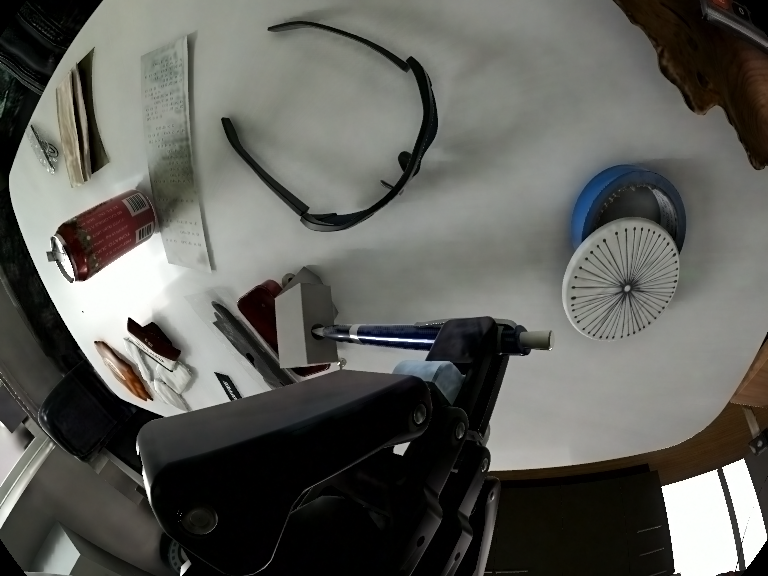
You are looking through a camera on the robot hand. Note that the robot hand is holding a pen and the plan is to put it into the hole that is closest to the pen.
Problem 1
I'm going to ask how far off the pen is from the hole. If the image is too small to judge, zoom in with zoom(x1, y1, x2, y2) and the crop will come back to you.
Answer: zoom(270, 290, 370, 390)
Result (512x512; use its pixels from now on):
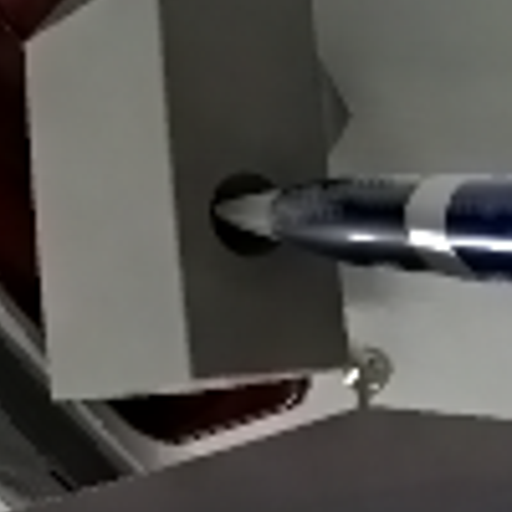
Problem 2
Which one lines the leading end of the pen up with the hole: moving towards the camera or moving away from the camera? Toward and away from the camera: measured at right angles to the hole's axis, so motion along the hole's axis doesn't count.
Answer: Away
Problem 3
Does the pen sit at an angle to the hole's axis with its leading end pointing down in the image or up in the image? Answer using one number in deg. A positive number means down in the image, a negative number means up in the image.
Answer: -11
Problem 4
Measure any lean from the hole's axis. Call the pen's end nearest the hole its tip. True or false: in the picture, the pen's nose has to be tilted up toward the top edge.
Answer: False
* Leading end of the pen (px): (220, 210)
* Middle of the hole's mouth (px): (249, 214)
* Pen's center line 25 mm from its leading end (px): (333, 218)
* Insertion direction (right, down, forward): [-0.66, 0.26, 0.70]
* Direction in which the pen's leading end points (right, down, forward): [-0.69, 0.07, 0.72]
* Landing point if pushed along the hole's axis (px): (212, 213)
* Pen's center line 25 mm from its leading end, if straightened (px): (326, 176)
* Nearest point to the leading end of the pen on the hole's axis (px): (257, 212)
